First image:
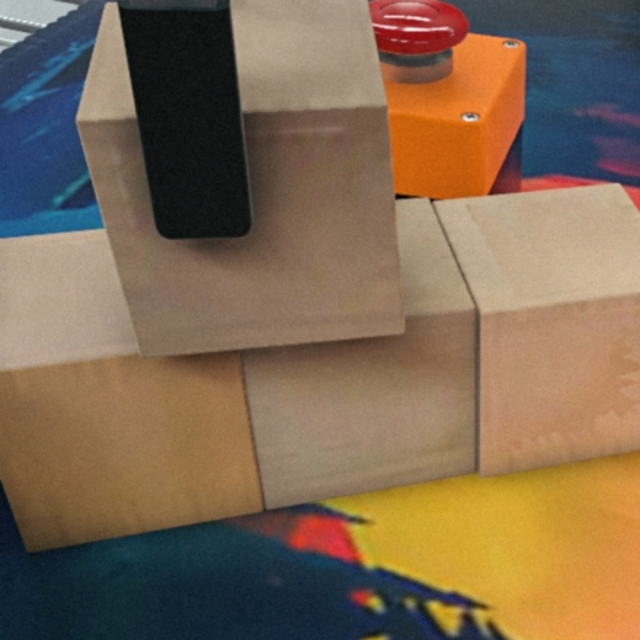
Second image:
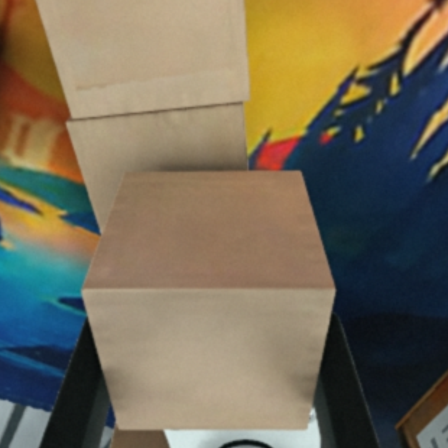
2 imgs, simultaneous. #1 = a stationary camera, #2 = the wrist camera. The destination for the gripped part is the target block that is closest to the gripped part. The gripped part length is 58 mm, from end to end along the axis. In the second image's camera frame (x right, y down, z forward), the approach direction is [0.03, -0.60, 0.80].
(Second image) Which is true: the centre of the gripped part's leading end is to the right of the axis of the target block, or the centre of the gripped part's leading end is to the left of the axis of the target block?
right
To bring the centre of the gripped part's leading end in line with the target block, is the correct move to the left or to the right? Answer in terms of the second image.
left
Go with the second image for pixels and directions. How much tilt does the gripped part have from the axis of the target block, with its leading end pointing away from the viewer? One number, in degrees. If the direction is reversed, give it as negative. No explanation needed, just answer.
-1
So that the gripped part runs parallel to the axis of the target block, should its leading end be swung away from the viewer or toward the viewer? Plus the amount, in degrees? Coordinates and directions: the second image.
away, 1°
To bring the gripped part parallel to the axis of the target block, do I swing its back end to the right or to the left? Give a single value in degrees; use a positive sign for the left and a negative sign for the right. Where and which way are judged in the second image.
1
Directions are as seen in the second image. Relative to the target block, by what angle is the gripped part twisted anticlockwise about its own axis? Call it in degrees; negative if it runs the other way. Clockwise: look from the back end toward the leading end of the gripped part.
-6
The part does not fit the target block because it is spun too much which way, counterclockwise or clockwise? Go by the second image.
clockwise
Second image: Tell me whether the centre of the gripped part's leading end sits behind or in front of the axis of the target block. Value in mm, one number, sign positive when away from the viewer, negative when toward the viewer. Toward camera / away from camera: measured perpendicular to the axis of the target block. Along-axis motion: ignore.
14
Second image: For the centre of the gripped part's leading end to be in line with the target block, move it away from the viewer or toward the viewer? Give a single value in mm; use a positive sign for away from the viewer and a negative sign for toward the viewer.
-14
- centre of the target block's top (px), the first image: (342, 259)
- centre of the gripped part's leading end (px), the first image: (274, 276)
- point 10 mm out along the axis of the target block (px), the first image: (339, 227)
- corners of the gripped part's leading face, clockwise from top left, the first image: (157, 222), (385, 207), (405, 335), (139, 360)
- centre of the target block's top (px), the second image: (168, 193)
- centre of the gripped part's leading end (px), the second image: (213, 242)
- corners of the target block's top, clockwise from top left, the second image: (63, 121), (243, 102), (255, 252), (109, 263)
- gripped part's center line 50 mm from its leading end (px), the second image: (211, 346)
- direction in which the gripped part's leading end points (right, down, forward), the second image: [0.01, -0.62, 0.78]
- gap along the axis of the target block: 7 mm
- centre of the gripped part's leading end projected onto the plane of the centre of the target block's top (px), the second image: (214, 232)
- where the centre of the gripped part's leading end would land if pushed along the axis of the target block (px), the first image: (277, 298)
